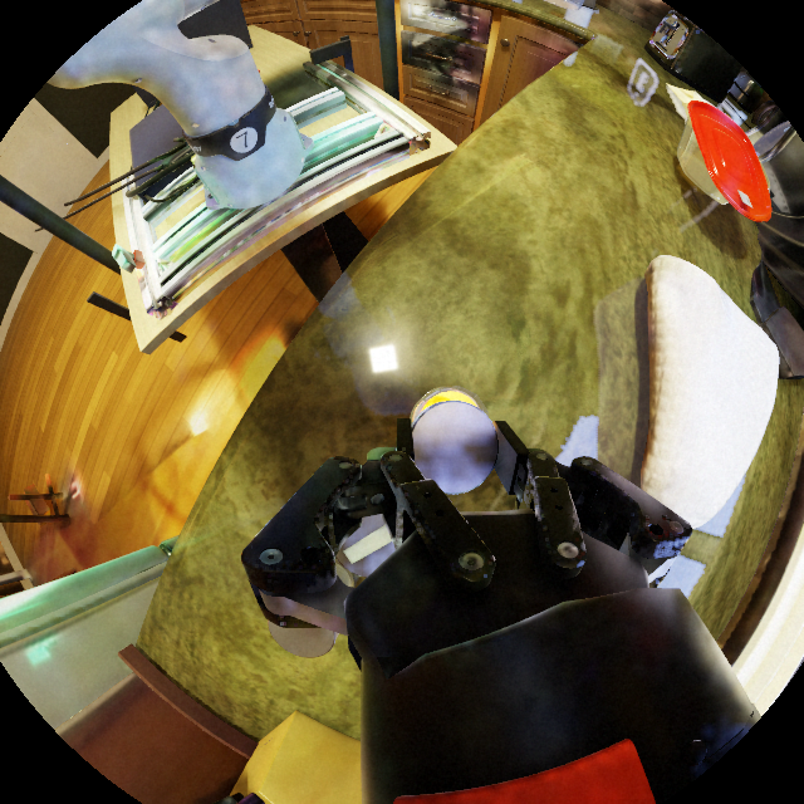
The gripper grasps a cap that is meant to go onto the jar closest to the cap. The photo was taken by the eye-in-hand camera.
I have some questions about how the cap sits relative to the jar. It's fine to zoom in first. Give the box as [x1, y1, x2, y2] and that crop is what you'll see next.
[310, 350, 540, 580]
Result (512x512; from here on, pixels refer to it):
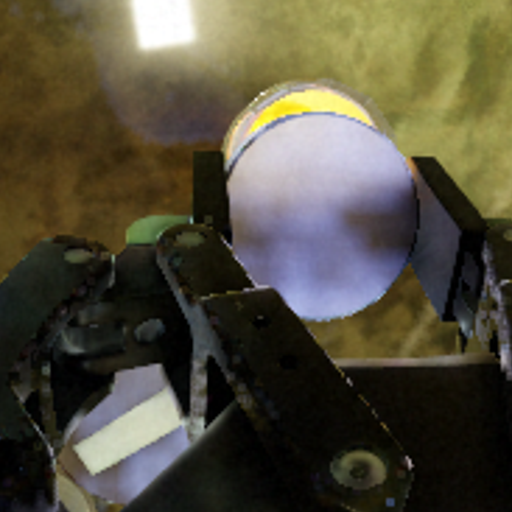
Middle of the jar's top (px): (318, 162)
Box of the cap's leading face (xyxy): [214, 112, 406, 310]
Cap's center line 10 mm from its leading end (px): (317, 213)
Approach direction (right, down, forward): [0.03, 0.10, 0.99]

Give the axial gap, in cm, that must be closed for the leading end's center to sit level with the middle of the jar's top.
Hard to tell when looking along the axis: about 0 to 1.8 cm. A look from the side would settle it.
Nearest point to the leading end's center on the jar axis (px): (319, 162)
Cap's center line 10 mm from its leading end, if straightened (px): (317, 212)
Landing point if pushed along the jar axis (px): (310, 211)

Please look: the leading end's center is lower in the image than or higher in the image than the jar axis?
Lower

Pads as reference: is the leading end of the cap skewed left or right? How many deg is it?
Right, 4°
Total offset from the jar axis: 1.2 cm
